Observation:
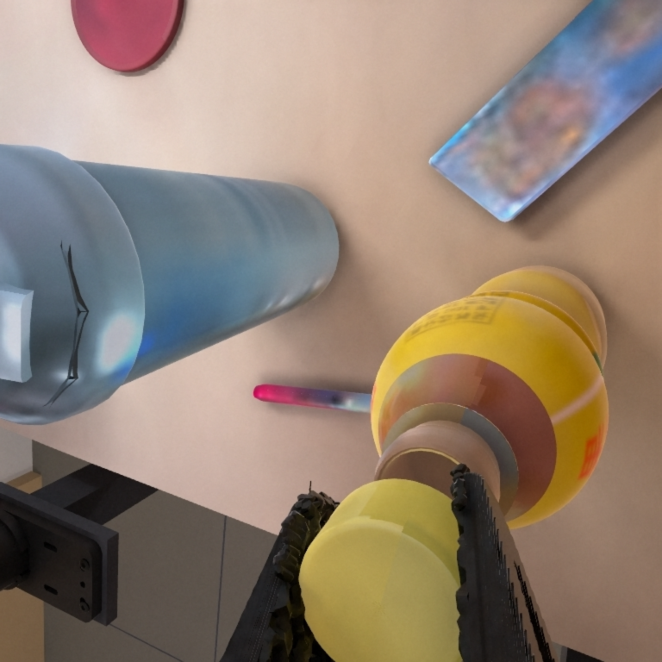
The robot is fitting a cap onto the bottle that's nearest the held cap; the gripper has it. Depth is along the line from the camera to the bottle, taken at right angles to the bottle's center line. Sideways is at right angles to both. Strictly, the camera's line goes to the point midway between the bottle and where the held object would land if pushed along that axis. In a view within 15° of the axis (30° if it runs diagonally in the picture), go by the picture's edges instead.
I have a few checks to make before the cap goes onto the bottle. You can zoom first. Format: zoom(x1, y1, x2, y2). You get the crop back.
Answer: zoom(260, 330, 570, 640)
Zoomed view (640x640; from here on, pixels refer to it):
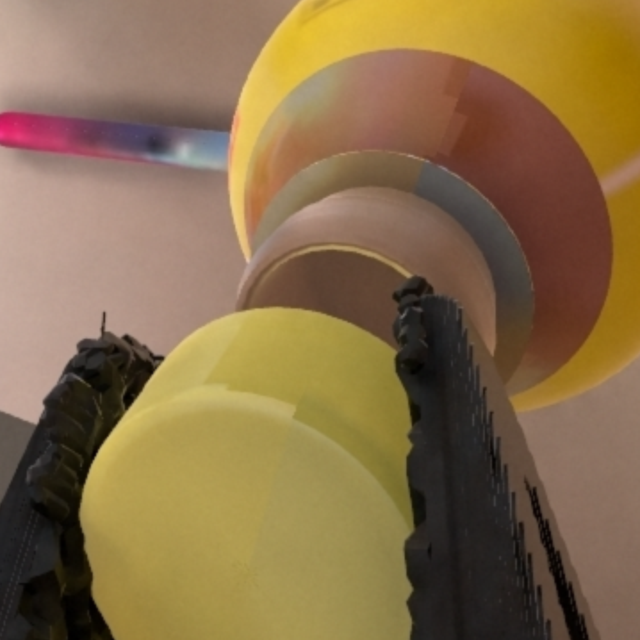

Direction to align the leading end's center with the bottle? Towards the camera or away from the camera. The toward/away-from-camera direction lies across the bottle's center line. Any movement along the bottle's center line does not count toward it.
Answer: towards

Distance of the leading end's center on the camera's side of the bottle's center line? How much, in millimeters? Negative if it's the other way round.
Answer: -1.9

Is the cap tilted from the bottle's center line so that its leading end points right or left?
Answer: left

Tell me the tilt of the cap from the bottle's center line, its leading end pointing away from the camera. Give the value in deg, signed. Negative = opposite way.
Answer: 4

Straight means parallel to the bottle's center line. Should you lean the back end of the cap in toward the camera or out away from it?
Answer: away
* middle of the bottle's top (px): (346, 350)
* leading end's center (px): (299, 468)
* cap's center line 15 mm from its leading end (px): (252, 561)
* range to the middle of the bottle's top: 13.5 cm
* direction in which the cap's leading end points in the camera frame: [0.36, -0.14, 0.92]
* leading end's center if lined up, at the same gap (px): (289, 439)
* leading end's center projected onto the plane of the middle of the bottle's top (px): (354, 375)
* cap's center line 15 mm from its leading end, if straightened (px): (240, 566)
